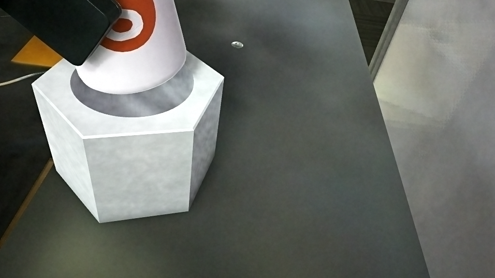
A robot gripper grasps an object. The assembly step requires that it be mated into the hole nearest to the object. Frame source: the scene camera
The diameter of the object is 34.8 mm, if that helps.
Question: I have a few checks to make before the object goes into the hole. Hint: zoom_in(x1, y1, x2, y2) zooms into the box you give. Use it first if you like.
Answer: zoom_in(30, 0, 250, 220)
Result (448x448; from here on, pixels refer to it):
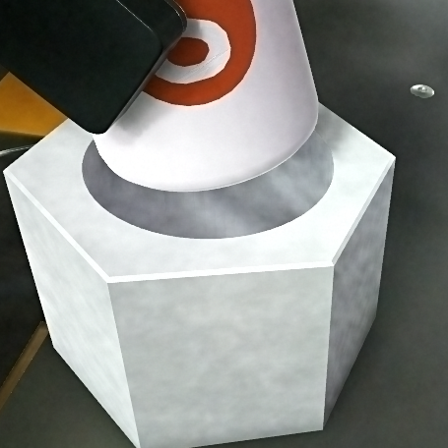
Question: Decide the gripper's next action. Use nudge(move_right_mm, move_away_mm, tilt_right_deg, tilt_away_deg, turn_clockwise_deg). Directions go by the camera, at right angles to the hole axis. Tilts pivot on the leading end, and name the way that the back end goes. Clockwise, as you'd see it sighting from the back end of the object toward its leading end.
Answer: nudge(-0.6, -0.6, 11, -3, 0)
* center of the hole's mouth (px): (212, 160)
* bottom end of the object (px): (215, 136)
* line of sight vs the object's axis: 60 degrees
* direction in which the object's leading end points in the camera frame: [0.06, 0.73, 0.68]
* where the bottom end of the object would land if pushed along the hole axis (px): (216, 158)
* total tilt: 12 degrees
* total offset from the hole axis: 0.09 cm
